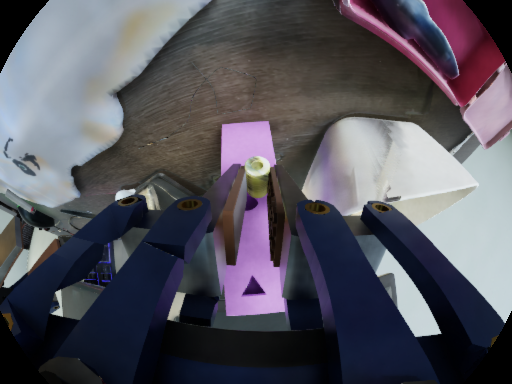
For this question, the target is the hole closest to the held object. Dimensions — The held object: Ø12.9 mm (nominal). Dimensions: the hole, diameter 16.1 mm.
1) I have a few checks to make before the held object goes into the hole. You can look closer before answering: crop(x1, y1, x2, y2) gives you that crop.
crop(210, 140, 310, 240)
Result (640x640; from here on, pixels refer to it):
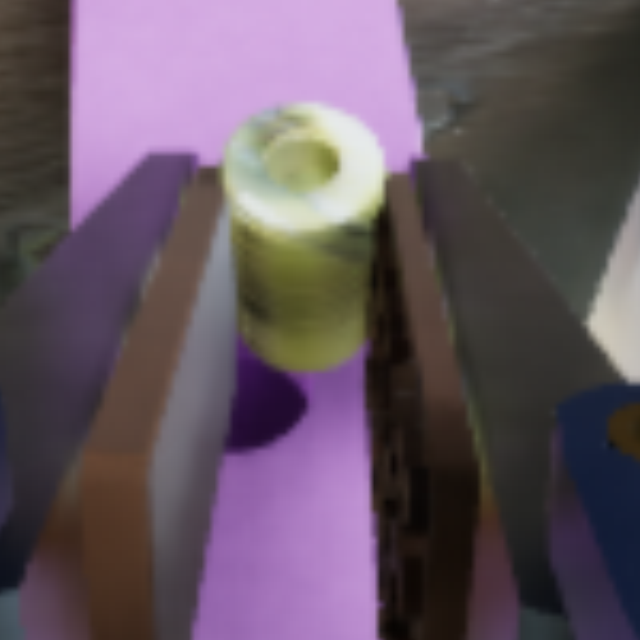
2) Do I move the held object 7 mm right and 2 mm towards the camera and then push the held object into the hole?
No. That move goes the wrong way. Tilt the held object's rear end 5 deg towards the camera, pivoting on its leading end. Move the held object 7 mm left and 2 mm towards the camera. Then push it straight in.
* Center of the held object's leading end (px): (304, 315)
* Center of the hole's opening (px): (232, 374)
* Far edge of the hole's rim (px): (228, 300)
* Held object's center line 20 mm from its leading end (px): (303, 182)
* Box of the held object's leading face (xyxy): [234, 258, 373, 377]
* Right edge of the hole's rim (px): (316, 369)
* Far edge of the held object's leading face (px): (299, 257)
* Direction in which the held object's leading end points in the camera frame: [0.01, 0.51, 0.86]
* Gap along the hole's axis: 8 mm
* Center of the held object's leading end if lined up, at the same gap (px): (227, 338)
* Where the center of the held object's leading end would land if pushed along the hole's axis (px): (304, 353)
